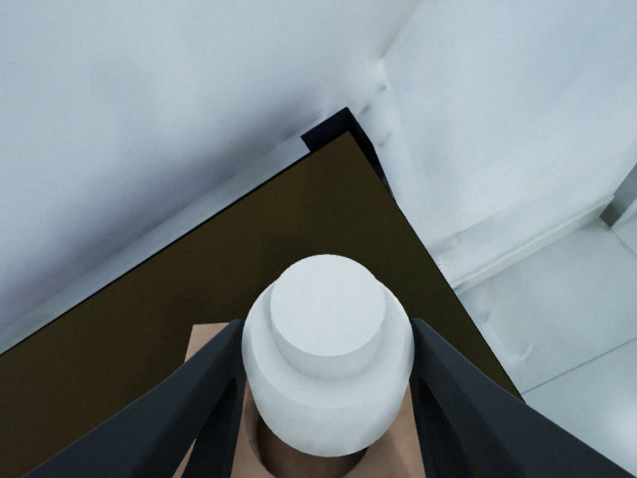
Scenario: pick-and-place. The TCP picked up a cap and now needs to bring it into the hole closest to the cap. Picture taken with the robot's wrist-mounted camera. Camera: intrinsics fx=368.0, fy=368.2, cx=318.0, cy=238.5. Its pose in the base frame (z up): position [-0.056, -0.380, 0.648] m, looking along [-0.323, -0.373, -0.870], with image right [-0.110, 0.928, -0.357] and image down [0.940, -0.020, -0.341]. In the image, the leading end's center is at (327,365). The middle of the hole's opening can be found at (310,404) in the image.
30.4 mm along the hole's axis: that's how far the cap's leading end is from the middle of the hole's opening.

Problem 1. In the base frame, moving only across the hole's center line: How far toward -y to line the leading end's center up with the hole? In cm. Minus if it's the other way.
0.77

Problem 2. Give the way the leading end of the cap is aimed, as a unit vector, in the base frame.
[0.42, -0.26, -0.87]

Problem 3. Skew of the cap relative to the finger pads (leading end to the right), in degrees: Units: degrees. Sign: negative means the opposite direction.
0

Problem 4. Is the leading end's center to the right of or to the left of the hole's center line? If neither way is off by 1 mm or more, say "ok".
Right

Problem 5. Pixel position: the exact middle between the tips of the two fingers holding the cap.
(326,335)

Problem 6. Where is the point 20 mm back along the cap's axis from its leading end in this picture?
(326,330)

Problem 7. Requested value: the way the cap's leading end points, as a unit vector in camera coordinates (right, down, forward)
[0.03, 0.69, 0.72]

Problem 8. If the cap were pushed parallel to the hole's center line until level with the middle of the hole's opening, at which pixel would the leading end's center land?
(333,403)
